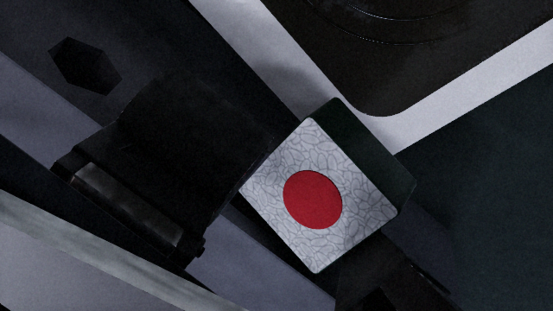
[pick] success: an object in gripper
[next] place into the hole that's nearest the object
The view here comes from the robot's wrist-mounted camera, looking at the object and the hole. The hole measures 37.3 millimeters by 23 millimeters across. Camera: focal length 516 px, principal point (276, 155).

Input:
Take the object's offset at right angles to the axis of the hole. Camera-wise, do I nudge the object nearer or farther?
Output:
farther
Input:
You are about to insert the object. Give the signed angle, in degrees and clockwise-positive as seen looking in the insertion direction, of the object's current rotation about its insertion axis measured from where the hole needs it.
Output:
+20°
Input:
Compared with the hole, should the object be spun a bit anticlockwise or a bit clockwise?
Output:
anticlockwise
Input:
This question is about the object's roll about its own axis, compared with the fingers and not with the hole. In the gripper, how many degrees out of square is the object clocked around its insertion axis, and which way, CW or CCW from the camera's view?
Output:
14° CW
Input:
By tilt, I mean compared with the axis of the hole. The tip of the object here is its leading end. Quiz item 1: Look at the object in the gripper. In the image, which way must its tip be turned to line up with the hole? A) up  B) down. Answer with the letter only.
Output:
A
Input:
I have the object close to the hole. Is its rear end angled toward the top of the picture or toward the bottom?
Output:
Top
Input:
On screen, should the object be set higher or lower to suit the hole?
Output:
higher
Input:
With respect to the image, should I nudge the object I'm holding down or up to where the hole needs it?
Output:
up
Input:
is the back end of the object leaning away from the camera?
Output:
no
